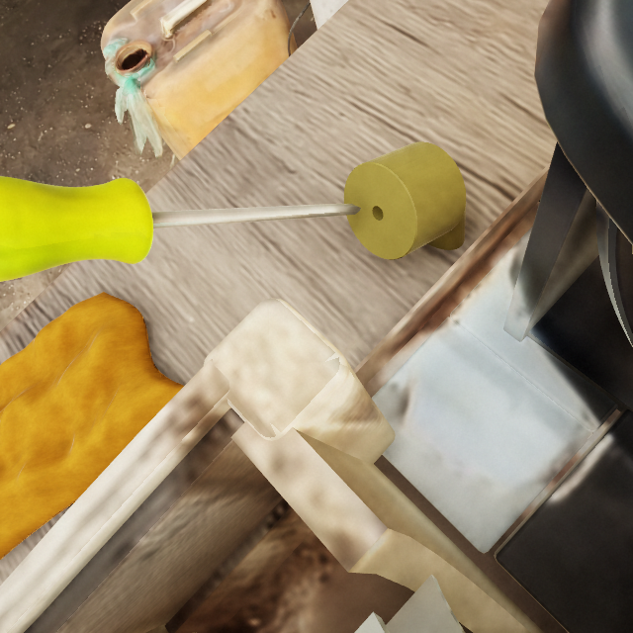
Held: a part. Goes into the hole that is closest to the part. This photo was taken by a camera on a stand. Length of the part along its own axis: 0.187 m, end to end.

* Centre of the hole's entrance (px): (377, 213)
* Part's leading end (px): (359, 208)
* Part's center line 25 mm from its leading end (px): (316, 210)
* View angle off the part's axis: 42 degrees
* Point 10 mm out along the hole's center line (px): (360, 221)
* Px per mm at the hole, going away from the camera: 1.6
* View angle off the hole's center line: 50 degrees
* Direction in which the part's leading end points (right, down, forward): [0.72, -0.17, 0.67]
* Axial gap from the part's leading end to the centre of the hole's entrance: 1.2 mm
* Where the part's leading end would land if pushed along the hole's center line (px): (361, 207)
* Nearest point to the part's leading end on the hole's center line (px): (375, 214)
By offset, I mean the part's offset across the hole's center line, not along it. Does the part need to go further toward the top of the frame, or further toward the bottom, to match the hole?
Further toward the bottom
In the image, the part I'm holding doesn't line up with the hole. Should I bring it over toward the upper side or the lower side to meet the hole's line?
lower
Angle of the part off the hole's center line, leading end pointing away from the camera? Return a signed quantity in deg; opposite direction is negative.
11
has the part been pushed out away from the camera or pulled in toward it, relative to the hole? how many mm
pushed out away from the camera, 7.9 mm
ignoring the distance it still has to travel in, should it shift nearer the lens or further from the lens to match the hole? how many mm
nearer the lens, 7.9 mm
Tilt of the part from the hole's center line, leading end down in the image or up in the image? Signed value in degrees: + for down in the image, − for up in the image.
14
